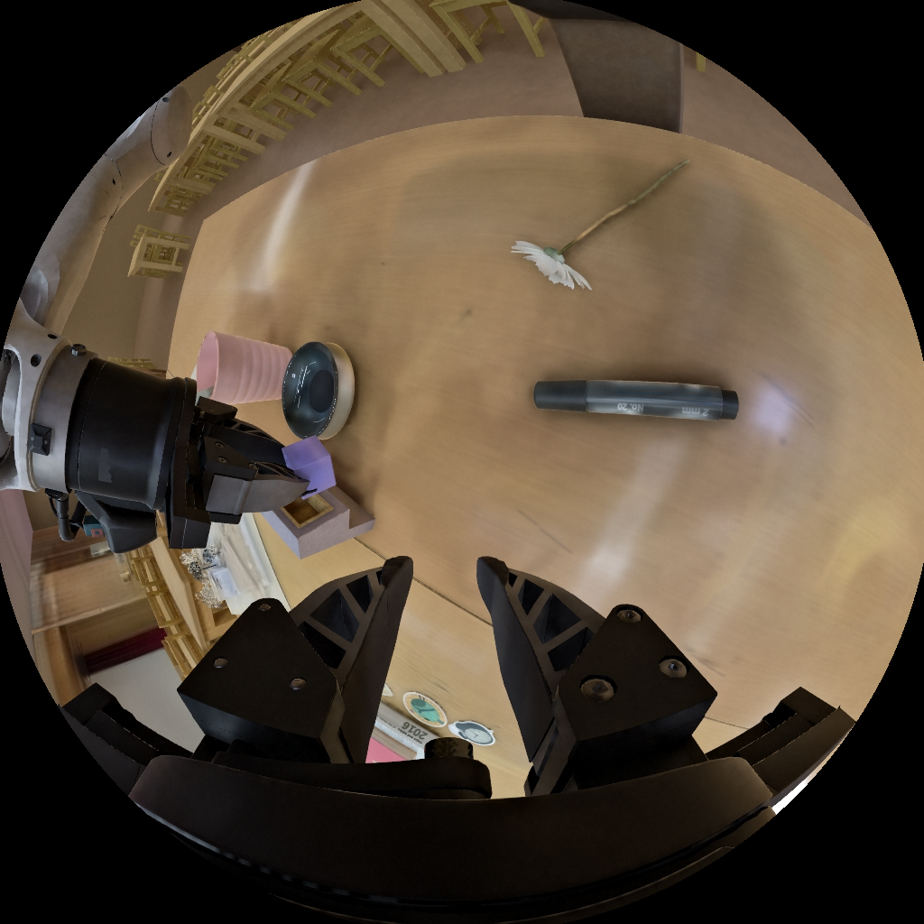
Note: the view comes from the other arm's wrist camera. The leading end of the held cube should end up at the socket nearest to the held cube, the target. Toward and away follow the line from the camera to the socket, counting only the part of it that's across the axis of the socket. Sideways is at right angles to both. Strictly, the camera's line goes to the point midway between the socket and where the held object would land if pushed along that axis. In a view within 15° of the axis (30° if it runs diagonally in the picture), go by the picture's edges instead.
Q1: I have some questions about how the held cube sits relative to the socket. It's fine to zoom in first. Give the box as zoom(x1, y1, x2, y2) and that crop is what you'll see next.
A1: zoom(250, 430, 400, 580)
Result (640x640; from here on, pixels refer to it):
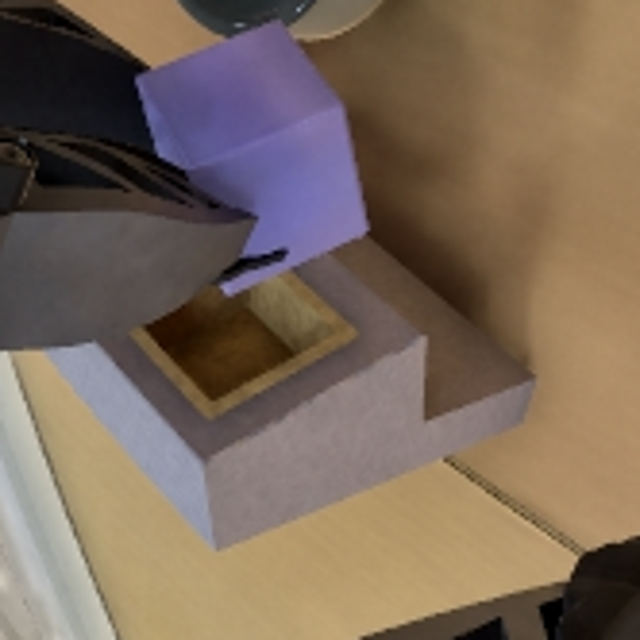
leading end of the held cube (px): (267, 216)
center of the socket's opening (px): (228, 319)
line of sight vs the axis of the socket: 46°
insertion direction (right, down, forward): [-0.26, 0.81, 0.53]
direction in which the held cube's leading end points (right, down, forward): [-0.11, 0.76, 0.64]
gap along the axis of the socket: 28 mm
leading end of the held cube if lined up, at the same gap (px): (222, 206)
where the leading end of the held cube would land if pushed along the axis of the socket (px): (272, 329)

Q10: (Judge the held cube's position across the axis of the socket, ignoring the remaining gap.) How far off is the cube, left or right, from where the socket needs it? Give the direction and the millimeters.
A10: 8 mm right

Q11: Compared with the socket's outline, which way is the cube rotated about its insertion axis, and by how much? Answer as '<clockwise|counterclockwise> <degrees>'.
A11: clockwise 13

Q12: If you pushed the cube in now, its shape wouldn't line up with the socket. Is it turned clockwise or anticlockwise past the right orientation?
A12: It's turned clockwise past it.
